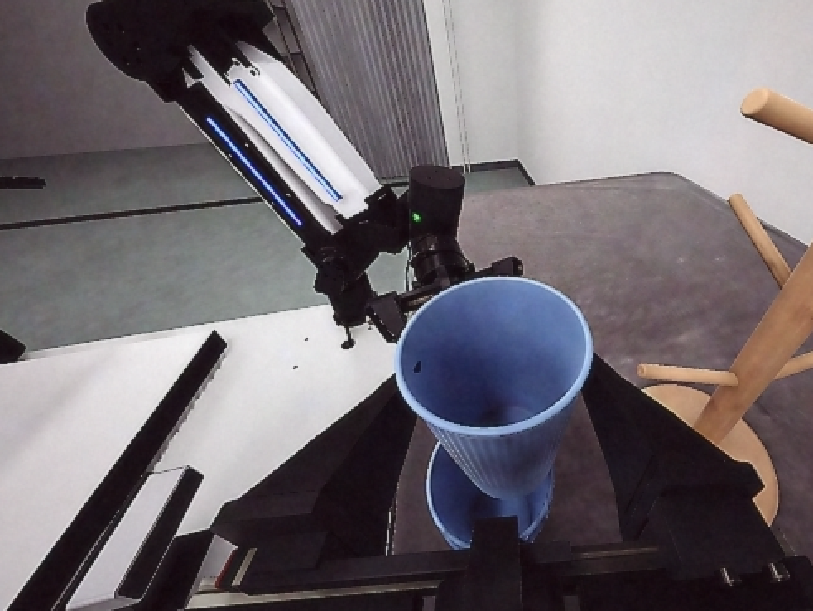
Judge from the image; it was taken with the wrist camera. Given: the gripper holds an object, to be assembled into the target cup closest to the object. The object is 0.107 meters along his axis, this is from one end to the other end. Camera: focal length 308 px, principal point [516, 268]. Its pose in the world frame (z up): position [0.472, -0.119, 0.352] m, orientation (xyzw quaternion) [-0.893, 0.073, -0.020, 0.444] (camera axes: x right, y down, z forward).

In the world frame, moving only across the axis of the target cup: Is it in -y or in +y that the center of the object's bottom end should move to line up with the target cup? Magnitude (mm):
-y, 4 mm
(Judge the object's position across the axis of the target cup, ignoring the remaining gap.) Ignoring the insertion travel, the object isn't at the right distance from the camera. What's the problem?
It's too far from the camera.
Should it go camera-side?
Yes.
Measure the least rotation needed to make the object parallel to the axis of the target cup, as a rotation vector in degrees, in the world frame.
[0, 1, 0]
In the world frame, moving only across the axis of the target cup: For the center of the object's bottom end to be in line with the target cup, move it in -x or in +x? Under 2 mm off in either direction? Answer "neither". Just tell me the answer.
-x
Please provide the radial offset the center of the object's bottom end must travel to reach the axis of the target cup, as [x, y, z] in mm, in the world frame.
[-13.1, -3.9, 0.0]
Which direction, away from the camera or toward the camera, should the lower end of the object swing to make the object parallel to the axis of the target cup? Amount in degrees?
away, 1°
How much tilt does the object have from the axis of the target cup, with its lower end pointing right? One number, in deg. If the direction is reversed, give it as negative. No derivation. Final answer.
1
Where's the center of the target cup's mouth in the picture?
[490, 467]
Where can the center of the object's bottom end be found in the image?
[509, 447]
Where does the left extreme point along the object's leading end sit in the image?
[465, 458]
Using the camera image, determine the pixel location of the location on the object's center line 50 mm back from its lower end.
[503, 406]
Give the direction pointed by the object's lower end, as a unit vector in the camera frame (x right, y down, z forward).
[0.05, 0.80, 0.60]
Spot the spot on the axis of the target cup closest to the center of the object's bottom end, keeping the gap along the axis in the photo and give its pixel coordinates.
[489, 458]
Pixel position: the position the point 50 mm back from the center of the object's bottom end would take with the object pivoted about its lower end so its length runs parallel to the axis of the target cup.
[505, 406]
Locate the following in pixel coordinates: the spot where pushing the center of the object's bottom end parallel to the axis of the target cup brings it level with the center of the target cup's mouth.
[510, 457]
